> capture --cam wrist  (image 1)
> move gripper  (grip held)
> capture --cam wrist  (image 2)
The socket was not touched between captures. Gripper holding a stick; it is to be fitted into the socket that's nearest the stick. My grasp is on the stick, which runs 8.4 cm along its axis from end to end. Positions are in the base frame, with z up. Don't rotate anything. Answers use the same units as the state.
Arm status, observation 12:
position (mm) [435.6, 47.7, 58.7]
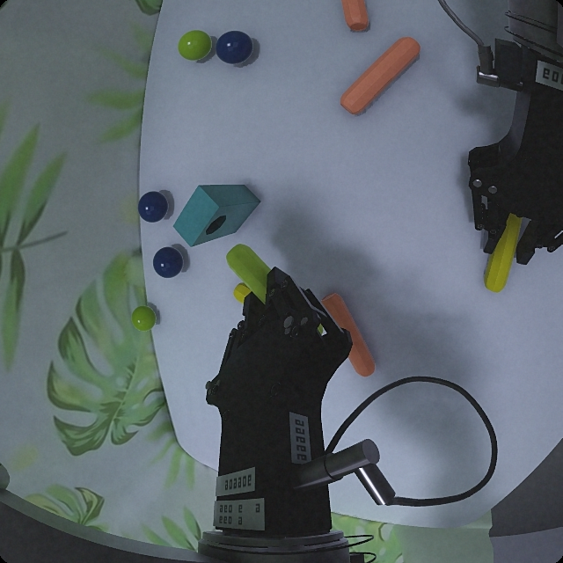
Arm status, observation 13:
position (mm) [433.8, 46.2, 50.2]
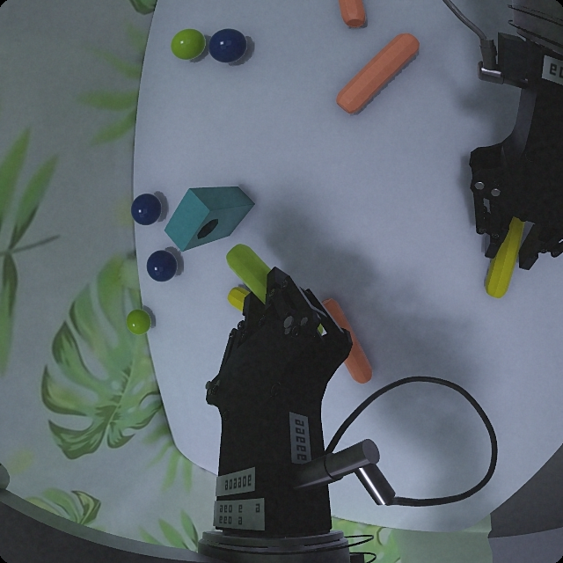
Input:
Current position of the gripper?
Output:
[433.8, 46.2, 50.2]
